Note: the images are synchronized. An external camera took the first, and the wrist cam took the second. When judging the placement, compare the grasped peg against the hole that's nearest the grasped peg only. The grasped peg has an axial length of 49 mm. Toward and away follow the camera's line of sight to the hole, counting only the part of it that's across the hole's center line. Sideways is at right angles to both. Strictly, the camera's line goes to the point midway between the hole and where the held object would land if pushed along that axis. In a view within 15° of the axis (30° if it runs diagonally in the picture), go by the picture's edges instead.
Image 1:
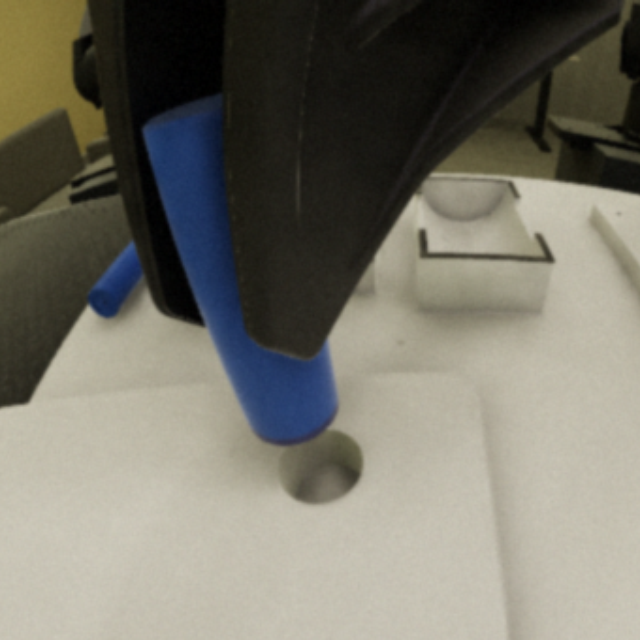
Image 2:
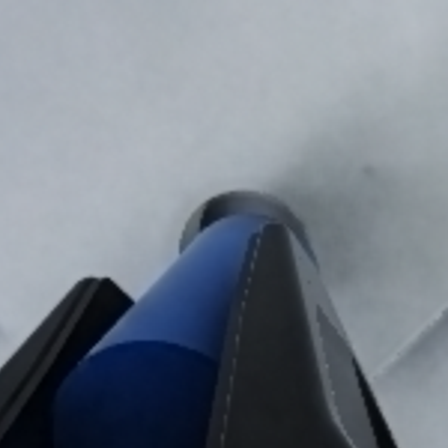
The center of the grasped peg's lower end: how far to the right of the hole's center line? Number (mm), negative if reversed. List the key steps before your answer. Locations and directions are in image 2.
Leading end at (251, 280), hole at (243, 254)
Gap along the axis ≈ 14.5 mm
Pushed straight in, it lands at (266, 254)
Its miss has a component of 23.1 px to the right
Scale that way ≈ 7.73 px/mm
Offset = 23.1 / 7.73 = 3.0 mm
=> +3.0

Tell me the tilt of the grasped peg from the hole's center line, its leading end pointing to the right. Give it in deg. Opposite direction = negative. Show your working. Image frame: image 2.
Leading end at (251, 280)
30 mm back along its center line: (201, 363)
If it were straight, that would be at (203, 357)
The difference has a component of 1.8 px to the left
At about 11.26 px/mm, that's 1.8 / 11.26 = 0.2 mm
Its rear end leans asin(0.2 / 30) = 0° that way
=> 0

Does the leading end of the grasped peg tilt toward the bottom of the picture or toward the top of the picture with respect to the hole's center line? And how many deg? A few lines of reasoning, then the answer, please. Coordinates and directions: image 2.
Leading end at (251, 280)
30 mm back along its center line: (201, 363)
If it were straight, that would be at (203, 357)
The difference has a component of 5.8 px toward the bottom of the picture
At about 10.63 px/mm, that's 5.8 / 10.63 = 0.5 mm
Its rear end leans asin(0.5 / 30) = 1° that way, so its leading end points toward the top of the picture
=> 1 degree up
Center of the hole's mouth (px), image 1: (319, 464)
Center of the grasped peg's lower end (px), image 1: (293, 408)
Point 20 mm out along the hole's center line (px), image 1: (296, 396)
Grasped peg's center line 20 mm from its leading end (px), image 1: (265, 314)
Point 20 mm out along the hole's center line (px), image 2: (217, 291)
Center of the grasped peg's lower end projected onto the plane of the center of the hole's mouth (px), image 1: (310, 455)
